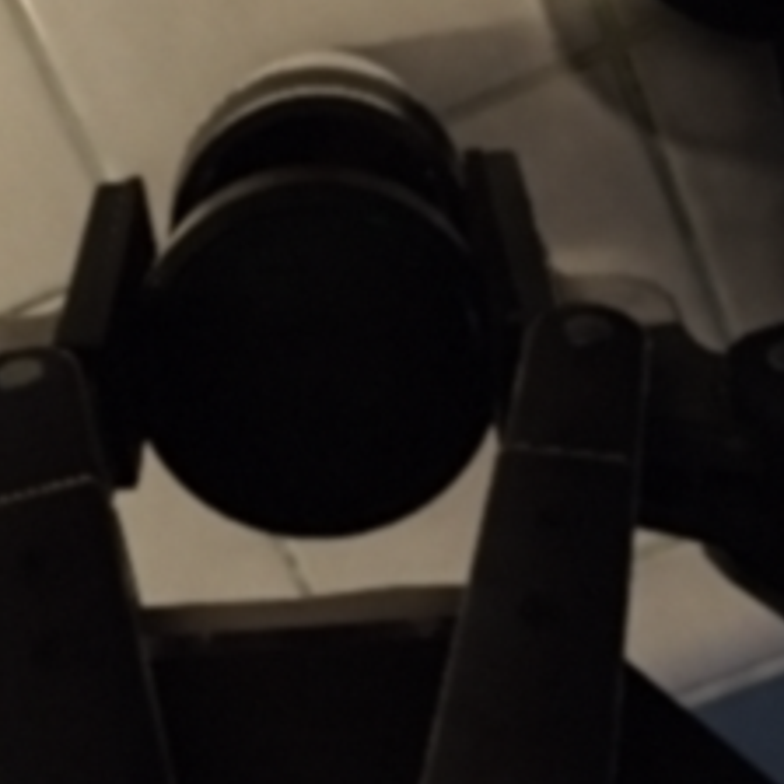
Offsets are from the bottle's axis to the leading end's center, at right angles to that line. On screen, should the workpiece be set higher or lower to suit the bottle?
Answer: higher
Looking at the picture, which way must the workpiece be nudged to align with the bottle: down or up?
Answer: Up
